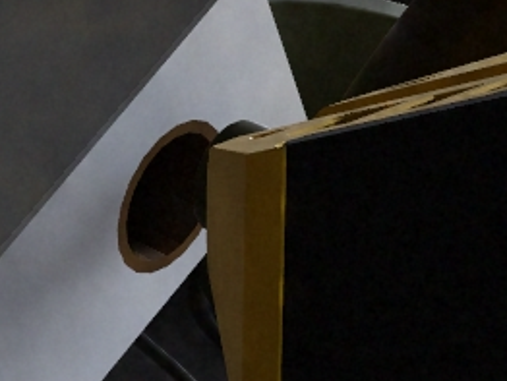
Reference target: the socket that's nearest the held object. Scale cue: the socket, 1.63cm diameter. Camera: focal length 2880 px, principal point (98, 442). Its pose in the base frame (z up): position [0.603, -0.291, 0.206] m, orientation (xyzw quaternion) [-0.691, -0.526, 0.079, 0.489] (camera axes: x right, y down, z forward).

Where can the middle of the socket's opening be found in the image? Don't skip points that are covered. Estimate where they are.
(171, 197)

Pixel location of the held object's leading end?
(228, 175)

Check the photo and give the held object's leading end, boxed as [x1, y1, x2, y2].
[190, 118, 265, 232]

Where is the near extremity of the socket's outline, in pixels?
(137, 181)

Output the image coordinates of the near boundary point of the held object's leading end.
(197, 160)

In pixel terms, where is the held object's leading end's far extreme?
(257, 190)

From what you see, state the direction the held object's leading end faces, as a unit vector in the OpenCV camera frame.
[-0.75, -0.34, 0.56]

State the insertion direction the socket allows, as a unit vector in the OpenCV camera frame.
[-0.75, -0.42, 0.51]

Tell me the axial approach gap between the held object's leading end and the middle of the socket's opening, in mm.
5

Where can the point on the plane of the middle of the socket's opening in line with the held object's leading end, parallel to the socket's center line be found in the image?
(192, 158)

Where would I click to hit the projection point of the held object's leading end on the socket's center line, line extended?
(207, 214)

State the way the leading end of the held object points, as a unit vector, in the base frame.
[-0.90, -0.28, -0.33]

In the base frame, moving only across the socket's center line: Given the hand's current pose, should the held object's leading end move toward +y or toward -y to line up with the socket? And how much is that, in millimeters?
2 mm -y

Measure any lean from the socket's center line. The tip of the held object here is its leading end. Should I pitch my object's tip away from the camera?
No.

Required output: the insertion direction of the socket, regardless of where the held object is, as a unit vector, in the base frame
[-0.92, -0.32, -0.24]

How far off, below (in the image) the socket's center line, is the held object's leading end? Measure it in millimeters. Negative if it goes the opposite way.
-5

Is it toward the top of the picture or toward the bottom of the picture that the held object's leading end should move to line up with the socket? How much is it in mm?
5 mm down

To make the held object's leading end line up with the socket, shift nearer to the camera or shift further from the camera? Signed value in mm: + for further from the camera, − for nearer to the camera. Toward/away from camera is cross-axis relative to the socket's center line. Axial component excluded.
0
